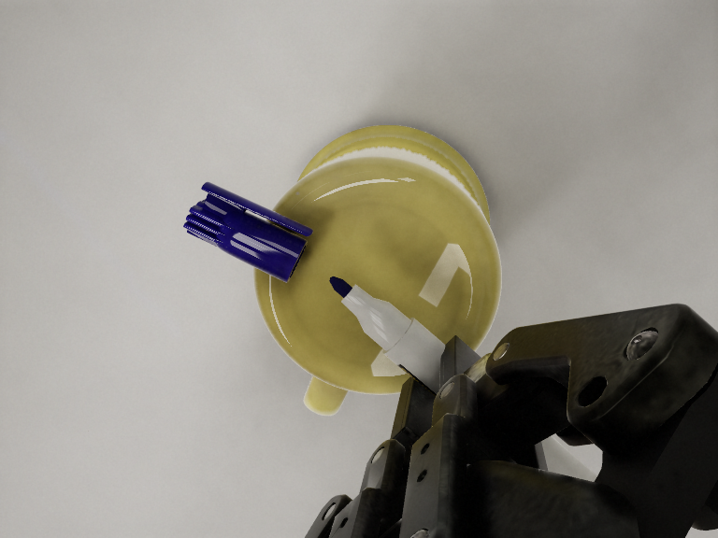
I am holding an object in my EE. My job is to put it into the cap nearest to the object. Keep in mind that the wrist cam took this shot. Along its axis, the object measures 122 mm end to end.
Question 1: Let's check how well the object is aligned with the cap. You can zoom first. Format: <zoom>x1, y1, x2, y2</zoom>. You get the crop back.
<zoom>280, 200, 460, 380</zoom>
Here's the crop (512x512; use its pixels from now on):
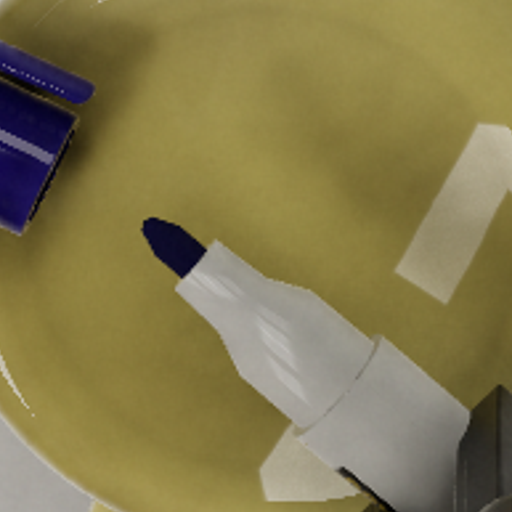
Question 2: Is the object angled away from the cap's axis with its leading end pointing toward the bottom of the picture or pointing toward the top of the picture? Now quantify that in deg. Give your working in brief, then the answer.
Leading end at (143, 220)
30 mm back along its center line: (346, 393)
If it were straight, that would be at (384, 336)
The difference has a component of 68.0 px toward the bottom of the picture
At about 8.9 px/mm, that's 68.0 / 8.9 = 7.6 mm
Its tail end leans asin(7.6 / 30) = 15° that way, so its leading end points toward the top of the picture
Answer: up, 15 deg
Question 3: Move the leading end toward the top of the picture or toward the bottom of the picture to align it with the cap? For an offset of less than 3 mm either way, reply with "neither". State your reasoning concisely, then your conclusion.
Leading end at (143, 220), cap at (51, 176)
Gap along the axis ≈ 11.8 mm
Pushed straight in, it lands at (47, 174)
Its miss has a component of 0.1 px toward the top of the picture
Scale that way ≈ 8.78 px/mm
Offset = 0.1 / 8.78 = 0.0 mm
Answer: neither
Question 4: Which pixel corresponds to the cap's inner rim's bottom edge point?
(26, 227)
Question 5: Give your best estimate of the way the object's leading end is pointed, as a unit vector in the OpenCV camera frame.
[-0.76, -0.65, -0.06]
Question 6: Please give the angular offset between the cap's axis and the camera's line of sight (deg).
87 deg
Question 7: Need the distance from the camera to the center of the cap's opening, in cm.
19.6 cm
